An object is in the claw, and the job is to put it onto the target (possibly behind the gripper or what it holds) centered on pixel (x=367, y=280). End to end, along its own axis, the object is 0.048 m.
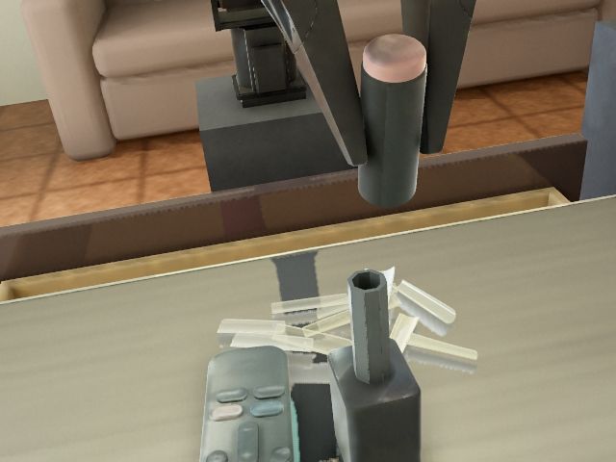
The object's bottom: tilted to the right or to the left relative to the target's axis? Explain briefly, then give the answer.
Bottom at (386,186)
30 mm back along its center line: (391,105)
If it were straight, that would be at (383,89)
The difference has a component of 6.7 px to the right
At about 3.77 px/mm, that's 6.7 / 3.77 = 1.8 mm
Its back end leans asin(1.8 / 30) = 3° that way, so its bottom points to the left
=> left
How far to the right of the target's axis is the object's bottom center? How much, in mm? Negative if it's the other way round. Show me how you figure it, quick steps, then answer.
Bottom at (386,186), target at (367,280)
Gap along the axis ≈ 33.2 mm
Pushed straight on, it lands at (389,277)
Its miss has a component of 22.9 px to the right
Scale that way ≈ 3.12 px/mm
Offset = 22.9 / 3.12 = 7.3 mm
=> 7.3
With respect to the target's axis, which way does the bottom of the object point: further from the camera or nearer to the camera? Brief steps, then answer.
If it were straight, the object would be seen about 62° from end-on
It's seen about 44° from end-on
Its back end leans 62 - 44 = 18° nearer to the camera, so its bottom points further from the camera
=> further
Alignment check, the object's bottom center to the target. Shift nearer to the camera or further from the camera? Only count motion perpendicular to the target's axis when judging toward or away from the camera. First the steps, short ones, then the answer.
Bottom at (386,186), target at (367,280)
Gap along the axis ≈ 33.2 mm
Pushed straight on, it lands at (389,277)
Its miss has a component of 2.7 px further from the camera
Scale that way ≈ 1.83 px/mm
Offset = 2.7 / 1.83 = 1.5 mm
=> nearer
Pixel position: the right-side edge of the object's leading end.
(415,185)
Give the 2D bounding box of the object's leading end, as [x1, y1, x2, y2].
[358, 166, 415, 207]
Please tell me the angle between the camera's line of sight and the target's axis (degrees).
54°
